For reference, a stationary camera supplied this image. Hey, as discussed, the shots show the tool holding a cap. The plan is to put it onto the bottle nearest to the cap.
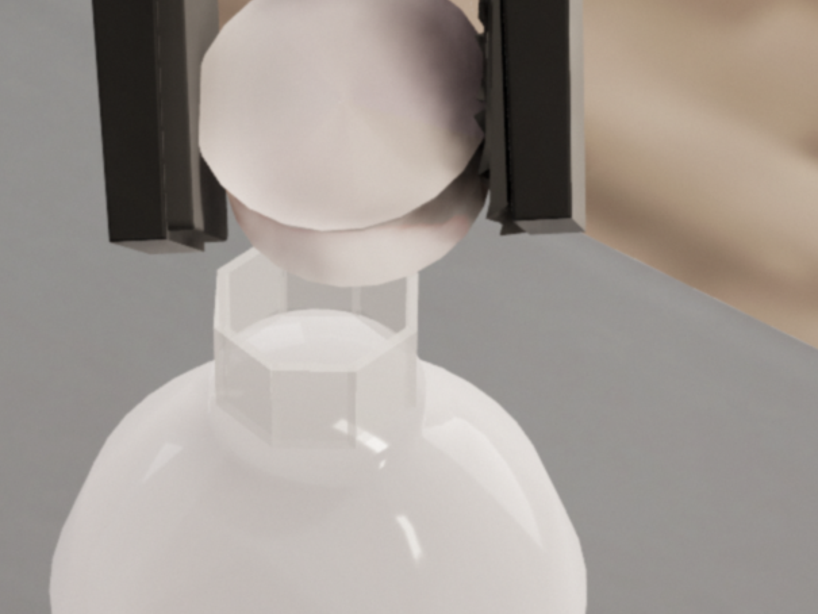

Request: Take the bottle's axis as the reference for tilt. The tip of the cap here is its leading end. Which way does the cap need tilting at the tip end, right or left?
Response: Left
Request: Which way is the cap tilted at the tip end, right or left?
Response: Right
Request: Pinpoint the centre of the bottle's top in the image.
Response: (316,300)
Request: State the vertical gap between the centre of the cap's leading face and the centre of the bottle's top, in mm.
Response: 21
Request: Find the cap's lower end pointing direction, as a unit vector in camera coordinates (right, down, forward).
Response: [0.14, 0.43, 0.89]
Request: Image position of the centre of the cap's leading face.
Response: (359,168)
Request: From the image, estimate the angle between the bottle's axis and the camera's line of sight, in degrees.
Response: 46
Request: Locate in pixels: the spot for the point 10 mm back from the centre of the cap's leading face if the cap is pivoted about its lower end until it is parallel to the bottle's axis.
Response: (360,103)
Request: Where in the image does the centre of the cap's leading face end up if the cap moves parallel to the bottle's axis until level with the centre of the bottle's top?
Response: (359,299)
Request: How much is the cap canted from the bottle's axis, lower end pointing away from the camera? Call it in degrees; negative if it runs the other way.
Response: 19
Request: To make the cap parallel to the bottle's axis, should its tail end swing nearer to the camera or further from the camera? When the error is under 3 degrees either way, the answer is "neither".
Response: further
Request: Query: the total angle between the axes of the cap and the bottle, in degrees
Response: 20
